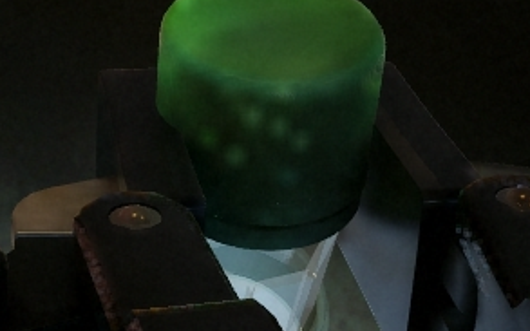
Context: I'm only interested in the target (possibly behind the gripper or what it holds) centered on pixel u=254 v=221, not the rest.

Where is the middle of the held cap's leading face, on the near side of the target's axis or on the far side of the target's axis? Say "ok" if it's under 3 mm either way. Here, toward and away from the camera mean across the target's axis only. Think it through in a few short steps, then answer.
Leading end at (256, 184), target at (254, 221)
Gap along the axis ≈ 5.6 mm
Pushed straight on, it lands at (250, 209)
Its miss has a component of 10.3 px to the far side
Scale that way ≈ 6.64 px/mm
Offset = 10.3 / 6.64 = 1.6 mm
Answer: ok

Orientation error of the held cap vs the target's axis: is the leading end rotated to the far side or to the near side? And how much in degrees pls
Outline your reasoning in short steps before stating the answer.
Leading end at (256, 184)
20 mm back along its center line: (271, 45)
If it were straight, that would be at (281, 80)
The difference has a component of 36.9 px to the far side
At about 6.84 px/mm, that's 36.9 / 6.84 = 5.4 mm
Its back end leans asin(5.4 / 20) = 16° that way, so its leading end points to the near side
Answer: 16° to the near side

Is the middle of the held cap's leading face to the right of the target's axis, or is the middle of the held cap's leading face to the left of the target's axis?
left

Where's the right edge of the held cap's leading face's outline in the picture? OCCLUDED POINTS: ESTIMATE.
(360, 200)

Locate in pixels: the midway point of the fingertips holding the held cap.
(239, 137)

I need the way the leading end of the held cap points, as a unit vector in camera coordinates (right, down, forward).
[0.01, 0.81, 0.59]

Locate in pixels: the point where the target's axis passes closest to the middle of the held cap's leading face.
(260, 195)

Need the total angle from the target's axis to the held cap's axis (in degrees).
17
